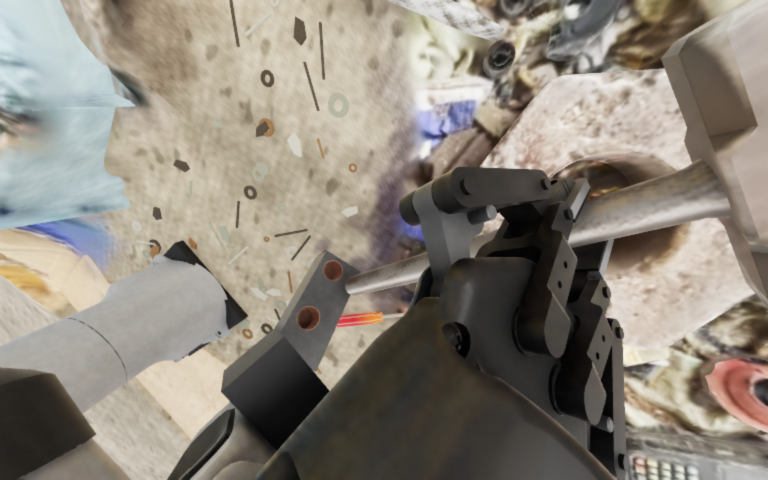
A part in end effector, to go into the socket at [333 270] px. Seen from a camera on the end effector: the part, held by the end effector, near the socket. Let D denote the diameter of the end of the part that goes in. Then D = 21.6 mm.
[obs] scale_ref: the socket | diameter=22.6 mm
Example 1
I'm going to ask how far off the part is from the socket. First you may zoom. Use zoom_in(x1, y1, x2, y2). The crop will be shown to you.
zoom_in(300, 210, 420, 330)
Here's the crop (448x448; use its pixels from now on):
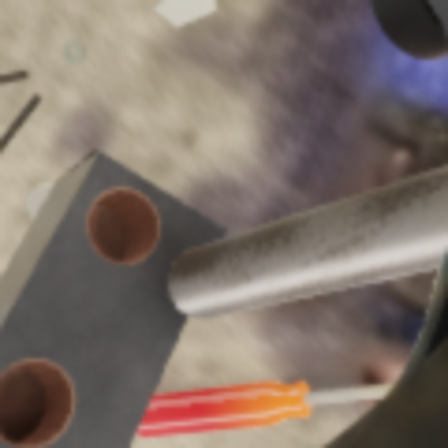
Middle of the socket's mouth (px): (124, 225)
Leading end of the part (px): (195, 284)
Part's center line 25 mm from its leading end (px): (244, 271)
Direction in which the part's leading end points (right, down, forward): [-0.65, 0.29, 0.70]

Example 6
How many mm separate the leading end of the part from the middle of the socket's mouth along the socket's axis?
Hard to tell at this size: roughly 0 to 22 mm. A closer look would help.
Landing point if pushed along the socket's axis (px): (175, 290)
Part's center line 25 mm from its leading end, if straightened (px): (234, 273)
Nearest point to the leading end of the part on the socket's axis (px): (142, 217)

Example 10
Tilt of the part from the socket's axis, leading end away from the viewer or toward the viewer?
Toward

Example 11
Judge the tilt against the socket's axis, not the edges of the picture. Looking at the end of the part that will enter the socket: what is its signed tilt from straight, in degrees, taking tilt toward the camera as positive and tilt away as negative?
8°

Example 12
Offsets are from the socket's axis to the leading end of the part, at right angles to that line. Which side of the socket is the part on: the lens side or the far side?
the far side

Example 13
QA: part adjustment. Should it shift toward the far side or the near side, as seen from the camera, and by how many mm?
Near side, 9.5 mm
